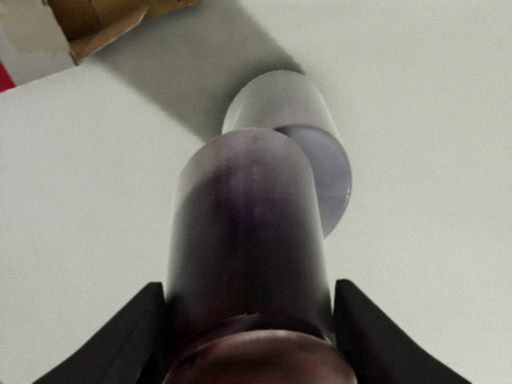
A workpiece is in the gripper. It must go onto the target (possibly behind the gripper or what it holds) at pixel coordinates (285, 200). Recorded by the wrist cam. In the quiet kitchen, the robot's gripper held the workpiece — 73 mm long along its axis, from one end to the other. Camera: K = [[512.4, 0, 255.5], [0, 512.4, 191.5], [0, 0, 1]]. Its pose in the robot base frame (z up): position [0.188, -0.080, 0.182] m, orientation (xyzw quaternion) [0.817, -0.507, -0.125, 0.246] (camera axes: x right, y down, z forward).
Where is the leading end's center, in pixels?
[242, 201]
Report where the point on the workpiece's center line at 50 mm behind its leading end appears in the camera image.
[247, 345]
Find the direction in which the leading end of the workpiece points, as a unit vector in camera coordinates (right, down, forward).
[-0.04, -0.60, 0.80]
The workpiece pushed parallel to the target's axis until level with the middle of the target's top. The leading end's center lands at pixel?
[242, 193]
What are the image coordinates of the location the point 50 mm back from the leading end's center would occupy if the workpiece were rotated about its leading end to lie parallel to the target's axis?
[248, 332]
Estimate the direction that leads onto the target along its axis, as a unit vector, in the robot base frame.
[0.00, 0.00, -1.00]
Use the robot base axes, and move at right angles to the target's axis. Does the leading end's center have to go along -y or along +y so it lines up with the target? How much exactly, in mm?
-y, 12.8 mm
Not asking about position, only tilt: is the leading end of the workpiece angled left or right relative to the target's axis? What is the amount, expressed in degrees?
right, 1 degree
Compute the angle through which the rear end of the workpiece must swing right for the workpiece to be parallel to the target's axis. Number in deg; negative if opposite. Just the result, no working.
1
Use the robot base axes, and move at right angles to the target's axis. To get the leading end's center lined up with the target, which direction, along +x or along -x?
+x
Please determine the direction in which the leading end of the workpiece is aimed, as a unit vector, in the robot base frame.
[0.08, 0.03, -1.00]
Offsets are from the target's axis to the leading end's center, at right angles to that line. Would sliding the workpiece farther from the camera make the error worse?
No
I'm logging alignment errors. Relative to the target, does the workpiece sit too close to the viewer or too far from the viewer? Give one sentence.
It sits too close to the viewer.
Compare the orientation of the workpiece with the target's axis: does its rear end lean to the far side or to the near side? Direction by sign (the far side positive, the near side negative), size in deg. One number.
5
